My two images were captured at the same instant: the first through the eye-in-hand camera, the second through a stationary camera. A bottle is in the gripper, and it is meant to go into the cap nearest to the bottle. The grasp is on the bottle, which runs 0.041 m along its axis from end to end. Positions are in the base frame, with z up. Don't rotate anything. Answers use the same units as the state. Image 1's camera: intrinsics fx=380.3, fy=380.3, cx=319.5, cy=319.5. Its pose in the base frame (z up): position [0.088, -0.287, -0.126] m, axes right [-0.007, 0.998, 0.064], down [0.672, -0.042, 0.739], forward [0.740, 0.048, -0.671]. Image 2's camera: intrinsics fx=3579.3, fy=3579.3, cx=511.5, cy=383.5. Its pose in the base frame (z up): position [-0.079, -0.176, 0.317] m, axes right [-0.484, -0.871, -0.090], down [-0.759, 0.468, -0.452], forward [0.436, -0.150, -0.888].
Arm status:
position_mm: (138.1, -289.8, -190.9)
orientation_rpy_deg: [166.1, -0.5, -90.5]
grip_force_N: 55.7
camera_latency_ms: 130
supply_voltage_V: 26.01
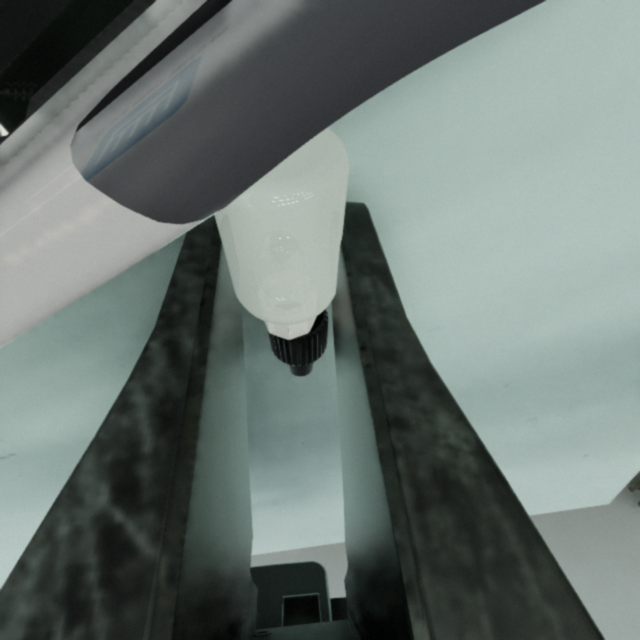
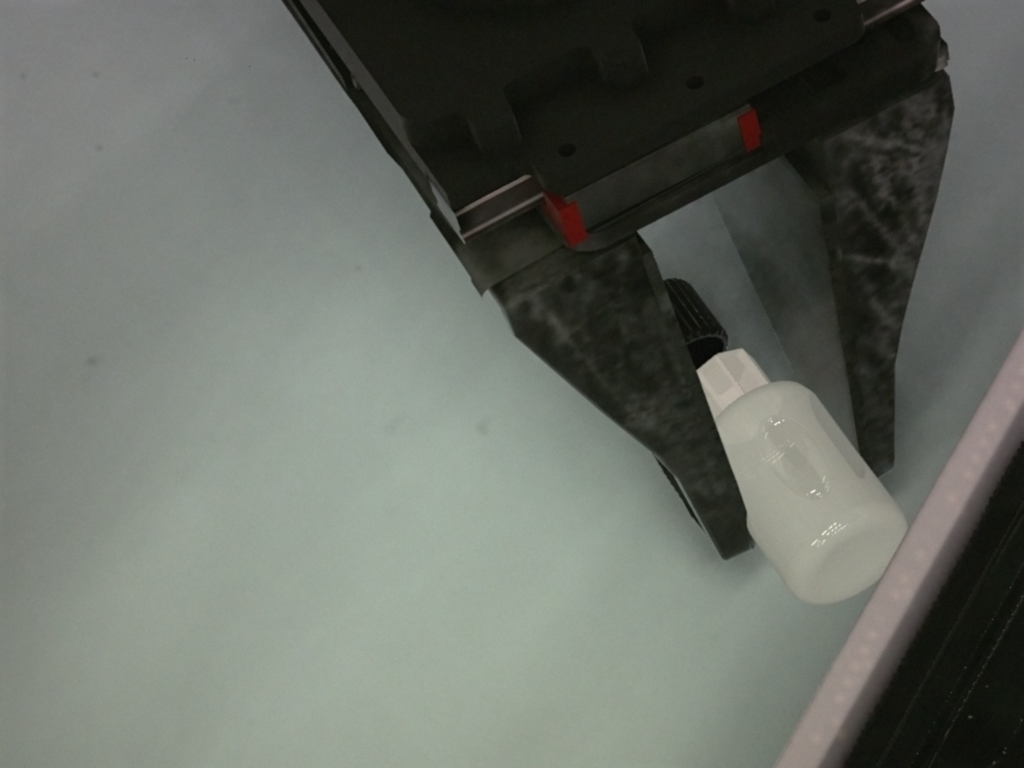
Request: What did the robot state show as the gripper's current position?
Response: (138.1, -289.8, -190.9)
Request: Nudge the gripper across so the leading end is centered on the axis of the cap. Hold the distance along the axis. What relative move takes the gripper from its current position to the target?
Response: (0.0, 1.3, -8.4)
